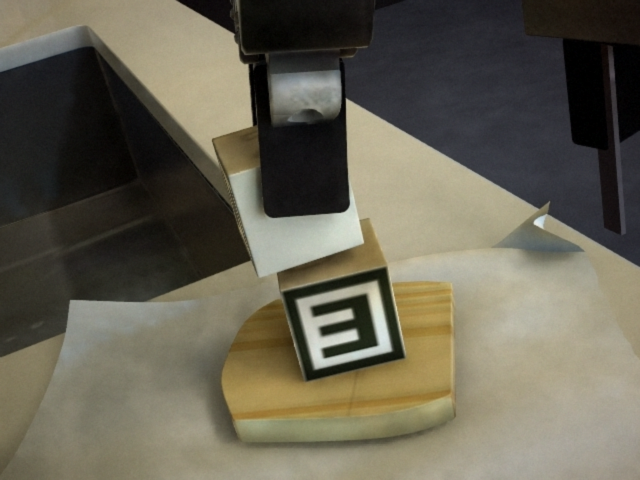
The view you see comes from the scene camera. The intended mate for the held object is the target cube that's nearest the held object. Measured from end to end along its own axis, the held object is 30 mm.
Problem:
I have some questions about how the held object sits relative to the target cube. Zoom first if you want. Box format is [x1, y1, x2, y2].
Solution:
[190, 140, 460, 410]
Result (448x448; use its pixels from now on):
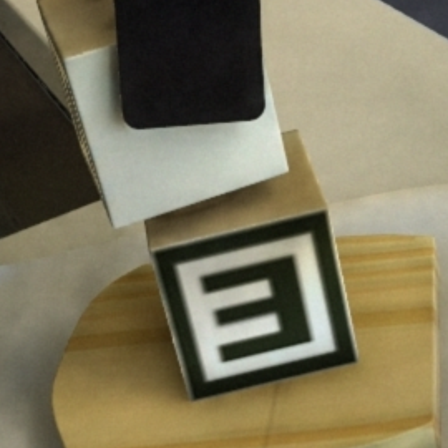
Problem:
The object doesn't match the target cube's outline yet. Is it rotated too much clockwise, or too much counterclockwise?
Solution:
It's rotated too much counterclockwise.
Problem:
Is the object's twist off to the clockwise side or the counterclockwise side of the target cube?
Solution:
counterclockwise
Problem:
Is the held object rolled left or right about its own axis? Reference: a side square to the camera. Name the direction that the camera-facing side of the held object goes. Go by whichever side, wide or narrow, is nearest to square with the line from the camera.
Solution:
Right
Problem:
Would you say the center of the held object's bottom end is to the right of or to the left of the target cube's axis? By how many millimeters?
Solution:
Left, 6.4 mm
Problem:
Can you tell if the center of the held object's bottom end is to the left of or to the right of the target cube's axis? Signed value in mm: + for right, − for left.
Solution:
-6.4
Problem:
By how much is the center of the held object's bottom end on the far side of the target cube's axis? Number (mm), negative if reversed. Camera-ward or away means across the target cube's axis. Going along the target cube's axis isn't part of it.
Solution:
3.8
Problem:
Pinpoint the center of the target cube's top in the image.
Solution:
(226, 185)
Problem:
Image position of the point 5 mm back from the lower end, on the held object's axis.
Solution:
(175, 137)
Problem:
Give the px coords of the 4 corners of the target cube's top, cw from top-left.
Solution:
(135, 166), (299, 126), (329, 206), (146, 251)
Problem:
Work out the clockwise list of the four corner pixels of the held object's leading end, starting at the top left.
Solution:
(82, 155), (242, 104), (290, 173), (113, 231)
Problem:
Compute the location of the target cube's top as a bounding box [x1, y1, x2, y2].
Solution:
[135, 126, 329, 251]
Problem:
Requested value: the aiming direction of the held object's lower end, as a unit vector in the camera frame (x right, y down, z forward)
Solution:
[0.22, 0.86, 0.46]
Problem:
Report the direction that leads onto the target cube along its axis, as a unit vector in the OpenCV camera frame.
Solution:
[0.21, 0.86, 0.46]
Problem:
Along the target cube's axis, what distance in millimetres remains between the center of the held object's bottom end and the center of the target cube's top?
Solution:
4.0 mm
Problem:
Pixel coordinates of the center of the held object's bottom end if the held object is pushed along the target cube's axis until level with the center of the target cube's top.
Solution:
(187, 184)
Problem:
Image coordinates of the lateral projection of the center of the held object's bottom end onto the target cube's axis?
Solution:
(221, 164)
